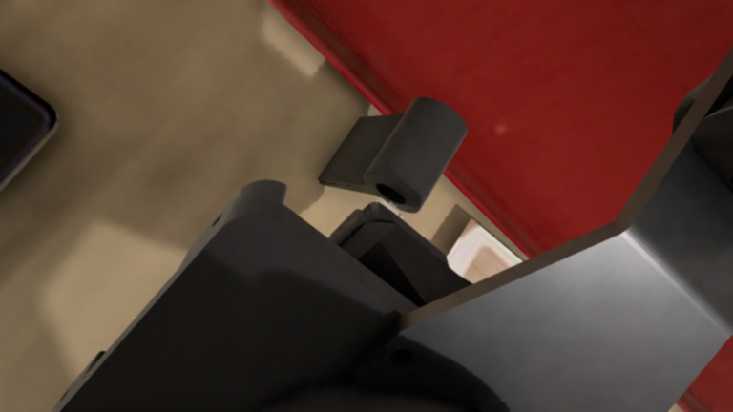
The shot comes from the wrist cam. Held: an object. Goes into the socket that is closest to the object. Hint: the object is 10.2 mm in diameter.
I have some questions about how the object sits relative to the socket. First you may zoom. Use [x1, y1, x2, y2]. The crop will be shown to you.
[350, 130, 450, 230]
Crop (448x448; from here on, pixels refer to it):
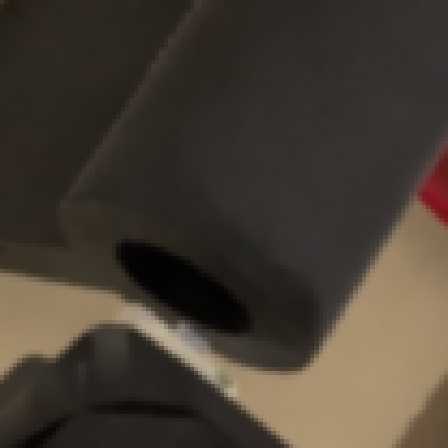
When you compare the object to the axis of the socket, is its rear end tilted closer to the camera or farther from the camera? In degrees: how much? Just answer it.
18° farther
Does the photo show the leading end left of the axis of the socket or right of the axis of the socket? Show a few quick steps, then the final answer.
Leading end at (196, 334), socket at (183, 288)
Gap along the axis ≈ 2.4 mm
Pushed straight in, it lands at (212, 307)
Its miss has a component of 35.2 px right
Scale that way ≈ 13.4 px/mm
Offset = 35.2 / 13.4 = 2.6 mm
So: right
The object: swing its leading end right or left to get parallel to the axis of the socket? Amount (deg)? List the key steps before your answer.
Leading end at (196, 334)
10 mm back along its center line: (110, 436)
If it were straight, that would be at (126, 443)
The difference has a component of 17.4 px left
At about 13.54 px/mm, that's 17.4 / 13.54 = 1.3 mm
Its rear end leans asin(1.3 / 10) = 7° that way, so its leading end points right
So: 7° left
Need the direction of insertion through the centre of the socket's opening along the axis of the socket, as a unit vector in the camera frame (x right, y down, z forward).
[0.52, -0.81, 0.27]
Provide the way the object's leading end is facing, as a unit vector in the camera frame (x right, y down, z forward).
[0.64, -0.77, -0.04]
